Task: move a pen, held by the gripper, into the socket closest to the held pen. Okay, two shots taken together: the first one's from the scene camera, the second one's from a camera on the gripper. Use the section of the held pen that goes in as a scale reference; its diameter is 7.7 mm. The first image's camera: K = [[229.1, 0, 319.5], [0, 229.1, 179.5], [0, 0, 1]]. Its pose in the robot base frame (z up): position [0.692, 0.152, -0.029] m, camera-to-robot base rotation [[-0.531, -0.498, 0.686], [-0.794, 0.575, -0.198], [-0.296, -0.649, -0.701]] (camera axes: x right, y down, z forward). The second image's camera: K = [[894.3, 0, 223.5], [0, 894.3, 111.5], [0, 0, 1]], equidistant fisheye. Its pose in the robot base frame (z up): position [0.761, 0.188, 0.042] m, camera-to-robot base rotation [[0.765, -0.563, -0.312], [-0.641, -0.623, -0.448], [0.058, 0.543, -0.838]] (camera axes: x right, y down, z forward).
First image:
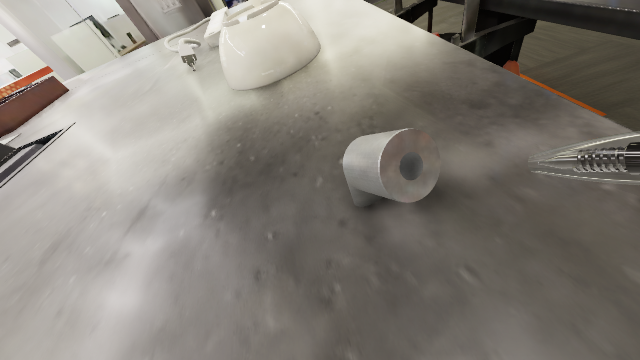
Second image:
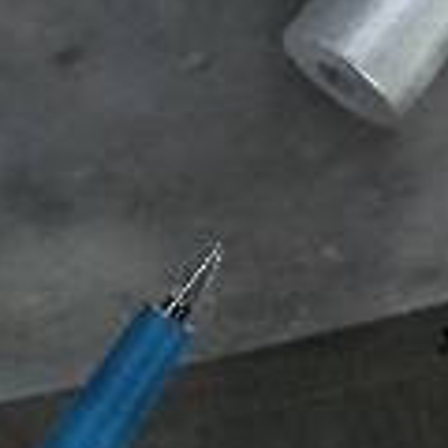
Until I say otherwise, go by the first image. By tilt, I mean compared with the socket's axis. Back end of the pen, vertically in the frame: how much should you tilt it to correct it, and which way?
5°, down

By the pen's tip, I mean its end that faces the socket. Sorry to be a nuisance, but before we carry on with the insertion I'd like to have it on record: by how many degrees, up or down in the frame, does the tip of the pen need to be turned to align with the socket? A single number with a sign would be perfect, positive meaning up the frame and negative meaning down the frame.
+5°

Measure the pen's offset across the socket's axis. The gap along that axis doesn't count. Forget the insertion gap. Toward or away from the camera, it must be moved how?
Away from the camera

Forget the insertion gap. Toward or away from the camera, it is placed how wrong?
Too much toward the camera

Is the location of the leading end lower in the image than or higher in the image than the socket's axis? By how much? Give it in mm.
higher, 2.1 mm

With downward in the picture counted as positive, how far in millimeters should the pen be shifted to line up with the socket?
+2.1 mm

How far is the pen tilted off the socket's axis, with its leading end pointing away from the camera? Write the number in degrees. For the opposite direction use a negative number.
-3

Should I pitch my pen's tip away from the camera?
Yes.

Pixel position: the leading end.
(533, 163)

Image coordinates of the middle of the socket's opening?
(411, 166)

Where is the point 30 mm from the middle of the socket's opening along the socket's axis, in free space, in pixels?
(507, 172)

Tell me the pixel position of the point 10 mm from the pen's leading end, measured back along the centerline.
(614, 159)

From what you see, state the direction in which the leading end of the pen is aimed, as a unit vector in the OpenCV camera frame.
[-0.36, -0.01, 0.93]

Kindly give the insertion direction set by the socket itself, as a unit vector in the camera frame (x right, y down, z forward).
[-0.31, -0.10, 0.95]

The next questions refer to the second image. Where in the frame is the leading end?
(218, 243)

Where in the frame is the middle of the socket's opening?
(338, 80)

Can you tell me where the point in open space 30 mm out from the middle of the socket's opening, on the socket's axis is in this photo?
(230, 214)

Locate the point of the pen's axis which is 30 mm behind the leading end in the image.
(119, 392)

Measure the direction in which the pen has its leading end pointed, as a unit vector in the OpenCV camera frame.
[0.55, -0.83, 0.15]

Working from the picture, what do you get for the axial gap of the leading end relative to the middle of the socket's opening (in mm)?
35.1 mm

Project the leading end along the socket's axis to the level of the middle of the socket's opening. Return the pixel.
(347, 83)

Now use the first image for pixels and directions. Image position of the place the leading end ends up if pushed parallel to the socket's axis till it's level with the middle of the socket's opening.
(409, 159)
